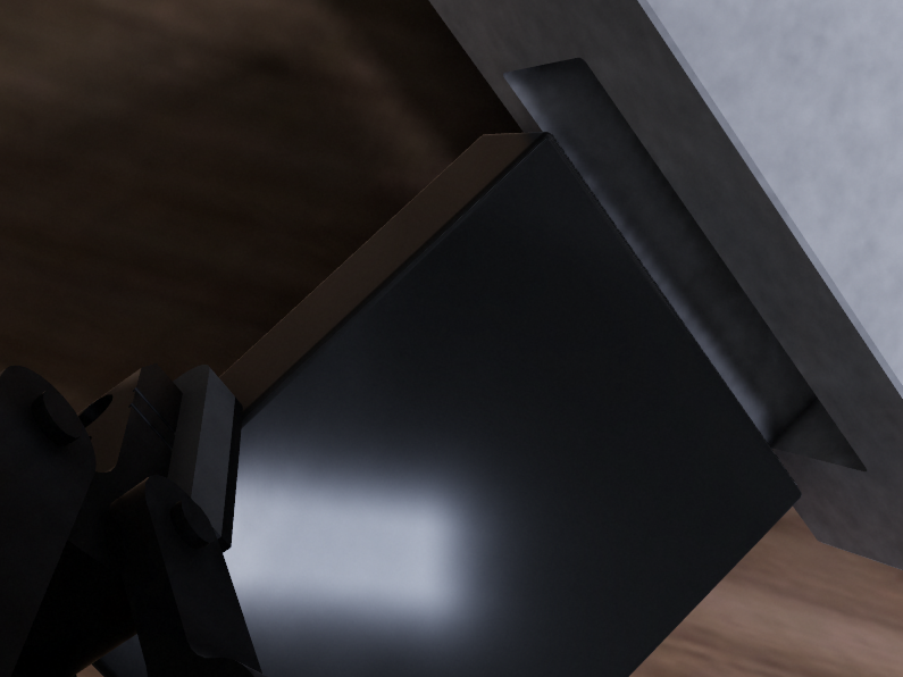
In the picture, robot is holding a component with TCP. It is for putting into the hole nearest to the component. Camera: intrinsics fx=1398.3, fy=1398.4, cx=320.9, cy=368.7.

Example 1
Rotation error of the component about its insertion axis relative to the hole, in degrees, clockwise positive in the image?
+2
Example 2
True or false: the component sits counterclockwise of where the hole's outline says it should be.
False.
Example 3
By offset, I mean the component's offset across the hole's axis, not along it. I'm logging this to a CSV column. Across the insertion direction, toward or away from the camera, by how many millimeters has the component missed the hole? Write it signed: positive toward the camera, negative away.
-9.2
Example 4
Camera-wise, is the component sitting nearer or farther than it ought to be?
farther
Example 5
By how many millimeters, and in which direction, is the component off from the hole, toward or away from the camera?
9.2 mm away from the camera
